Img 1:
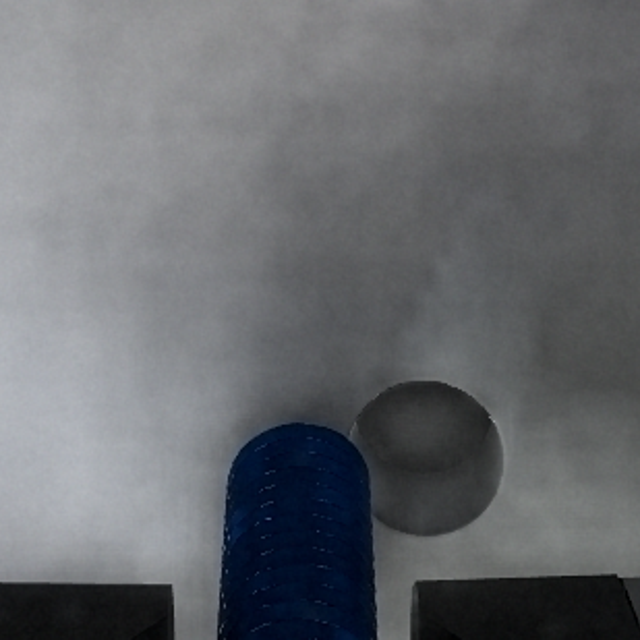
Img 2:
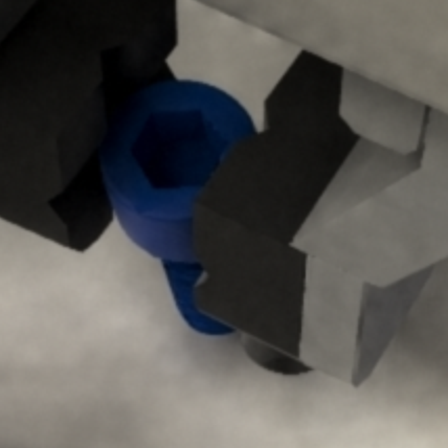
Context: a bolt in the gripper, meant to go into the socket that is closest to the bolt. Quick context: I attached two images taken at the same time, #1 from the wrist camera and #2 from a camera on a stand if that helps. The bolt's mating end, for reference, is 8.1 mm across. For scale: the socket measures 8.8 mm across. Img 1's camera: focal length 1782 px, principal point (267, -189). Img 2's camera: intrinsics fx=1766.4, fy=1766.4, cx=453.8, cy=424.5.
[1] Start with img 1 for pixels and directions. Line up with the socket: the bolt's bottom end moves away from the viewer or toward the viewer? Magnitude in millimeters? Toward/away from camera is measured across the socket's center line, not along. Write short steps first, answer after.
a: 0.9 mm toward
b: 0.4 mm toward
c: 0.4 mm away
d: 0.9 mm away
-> Img 1: leading end at (298, 477), socket at (425, 459)
Img 2: leading end at (219, 295), socket at (290, 334)
Let g be the gap along the axis, d the offset away from img 1's camera, and s the offset to the right in img 1
s ≈ -7.2 mm
In img 1 it looks 0.9 mm out along the axis: 0.35 g + 0.93 d + 0.09 s = 0.9
In img 2 it looks 3.5 mm out along the axis: 0.61 g - 0.68 d - 0.41 s = 3.5
Solving: g = 1.9 mm, d = 0.9 mm
So: a

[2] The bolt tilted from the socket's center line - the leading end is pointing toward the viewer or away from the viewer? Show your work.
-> If it were straight, the bolt would be seen about 21° from end-on
It's seen about 37° from end-on
Its rear end leans 37 - 21 = 16° away from the viewer, so its leading end points toward the viewer
So: toward

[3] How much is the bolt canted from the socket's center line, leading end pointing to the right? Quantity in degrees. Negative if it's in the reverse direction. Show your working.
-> Leading end at (298, 477)
10 mm back along its center line: (297, 600)
If it were straight, that would be at (287, 552)
The difference has a component of 12.2 px to the right
At about 19.33 px/mm, that's 12.2 / 19.33 = 0.6 mm
Its rear end leans asin(0.6 / 10) = 3° that way, so its leading end points to the left
So: -3

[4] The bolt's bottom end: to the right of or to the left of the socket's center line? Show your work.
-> Leading end at (298, 477), socket at (425, 459)
Gap along the axis ≈ 2.0 mm
Pushed straight in, it lands at (300, 464)
Its miss has a component of 124.2 px to the left
Scale that way ≈ 17.23 px/mm
Offset = 124.2 / 17.23 = 7.2 mm
So: left
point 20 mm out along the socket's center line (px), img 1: (431, 619)
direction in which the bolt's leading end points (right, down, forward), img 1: [0.02, -0.28, 0.96]
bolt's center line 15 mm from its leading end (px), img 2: (199, 223)
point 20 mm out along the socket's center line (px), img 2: (291, 189)
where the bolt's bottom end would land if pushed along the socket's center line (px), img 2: (220, 308)
